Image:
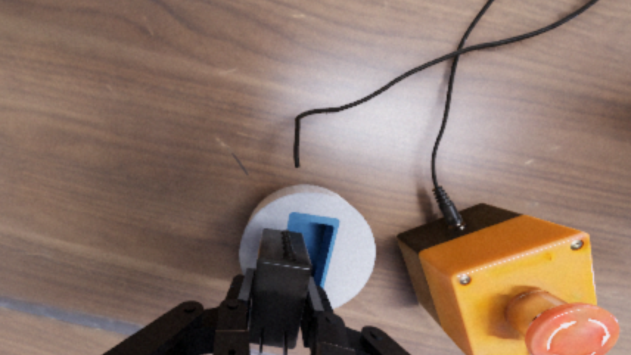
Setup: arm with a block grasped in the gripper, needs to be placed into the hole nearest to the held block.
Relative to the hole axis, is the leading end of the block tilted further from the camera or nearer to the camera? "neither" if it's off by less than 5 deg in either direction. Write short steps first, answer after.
If it were straight, the block would be seen about 30° from end-on
It's seen about 31° from end-on
Its back end leans 31 - 30 = 1° further from the camera, so its leading end points nearer to the camera
Answer: neither

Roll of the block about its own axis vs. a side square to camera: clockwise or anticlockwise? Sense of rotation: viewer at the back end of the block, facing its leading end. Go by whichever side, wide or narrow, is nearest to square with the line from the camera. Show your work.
Across its leading end, its midline runs from x=258, y=261 to x=296, y=267
Square to the camera, that would run from x=258, y=264 to x=296, y=264
So it's rolled about 8° clockwise
Answer: clockwise

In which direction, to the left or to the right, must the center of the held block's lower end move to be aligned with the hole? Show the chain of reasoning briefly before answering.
Leading end at x=277, y=264, hole at x=306, y=258
Gap along the axis ≈ 4.5 mm
Pushed straight in, it lands at x=277, y=261
Its miss has a component of 28.6 px to the left
Scale that way ≈ 1.33 px/mm
Offset = 28.6 / 1.33 = 21.5 mm
Answer: right

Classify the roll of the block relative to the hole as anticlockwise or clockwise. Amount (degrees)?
anticlockwise, 1 deg

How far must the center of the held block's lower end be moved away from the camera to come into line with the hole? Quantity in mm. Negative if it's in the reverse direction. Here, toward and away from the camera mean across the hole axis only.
-0.3
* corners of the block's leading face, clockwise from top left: x=262, y=226, x=303, y=232, x=290, y=298, x=254, y=293
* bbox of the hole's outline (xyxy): [279, 219, 334, 294]
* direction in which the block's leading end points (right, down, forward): [0.05, -0.29, 0.96]
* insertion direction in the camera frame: [0.06, -0.28, 0.96]
